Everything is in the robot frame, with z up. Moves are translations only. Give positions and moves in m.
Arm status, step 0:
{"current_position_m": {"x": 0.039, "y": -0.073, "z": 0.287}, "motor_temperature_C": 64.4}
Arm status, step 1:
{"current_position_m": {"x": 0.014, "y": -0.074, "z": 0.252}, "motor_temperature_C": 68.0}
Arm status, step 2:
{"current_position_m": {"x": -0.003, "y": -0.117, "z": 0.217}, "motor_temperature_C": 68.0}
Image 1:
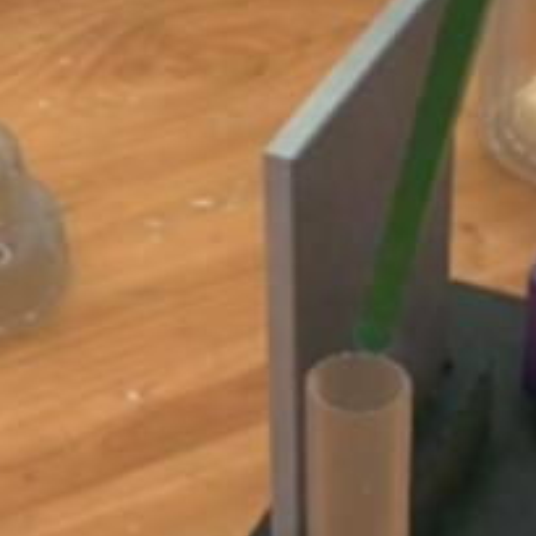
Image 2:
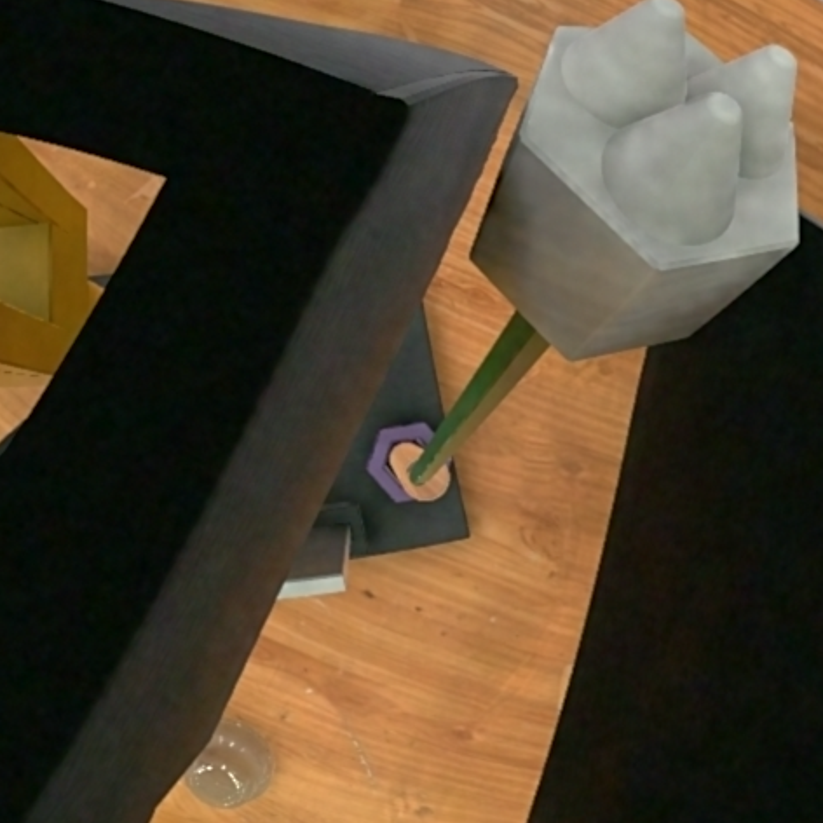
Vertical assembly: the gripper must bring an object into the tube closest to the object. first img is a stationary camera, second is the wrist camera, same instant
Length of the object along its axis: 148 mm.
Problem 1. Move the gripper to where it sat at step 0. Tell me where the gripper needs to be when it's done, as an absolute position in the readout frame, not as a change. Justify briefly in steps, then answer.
Now at {"x": -0.003, "y": -0.117, "z": 0.217}
Move by {"x": 0.042, "y": 0.044, "z": 0.070}
x: -0.003 + 0.042 = 0.039
y: -0.117 + 0.044 = -0.073
z: 0.217 + 0.070 = 0.287
Answer: {"x": 0.039, "y": -0.073, "z": 0.287}
